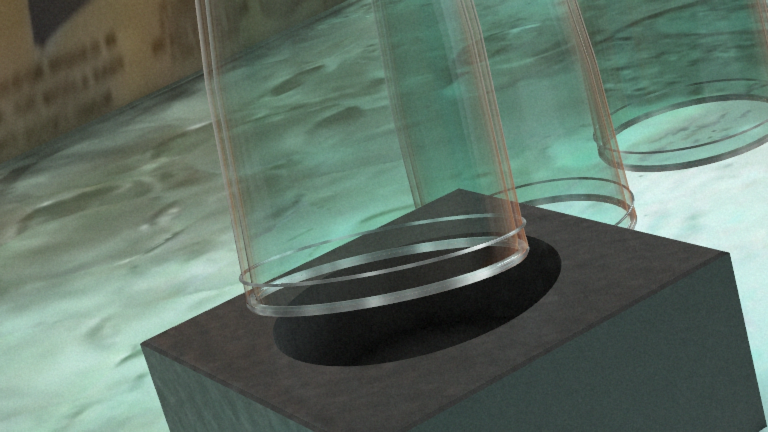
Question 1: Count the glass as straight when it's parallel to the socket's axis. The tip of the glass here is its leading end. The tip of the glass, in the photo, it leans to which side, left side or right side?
left

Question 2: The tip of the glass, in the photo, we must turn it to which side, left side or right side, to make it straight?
right

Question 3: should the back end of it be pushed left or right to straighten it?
left

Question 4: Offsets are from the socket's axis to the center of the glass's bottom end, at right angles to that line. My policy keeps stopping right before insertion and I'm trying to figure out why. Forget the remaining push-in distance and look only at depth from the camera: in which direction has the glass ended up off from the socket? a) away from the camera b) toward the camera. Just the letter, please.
b

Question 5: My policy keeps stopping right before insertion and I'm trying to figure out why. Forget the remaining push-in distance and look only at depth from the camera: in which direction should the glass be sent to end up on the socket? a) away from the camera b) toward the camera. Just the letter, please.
a

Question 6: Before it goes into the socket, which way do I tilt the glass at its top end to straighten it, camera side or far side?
Camera side

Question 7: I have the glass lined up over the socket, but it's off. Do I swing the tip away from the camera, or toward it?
Away from the camera.

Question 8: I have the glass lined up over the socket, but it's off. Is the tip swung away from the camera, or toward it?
Toward the camera.

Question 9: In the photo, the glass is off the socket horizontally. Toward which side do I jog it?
The right side

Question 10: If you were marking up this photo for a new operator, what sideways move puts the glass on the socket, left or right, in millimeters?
Right, 5.0 mm
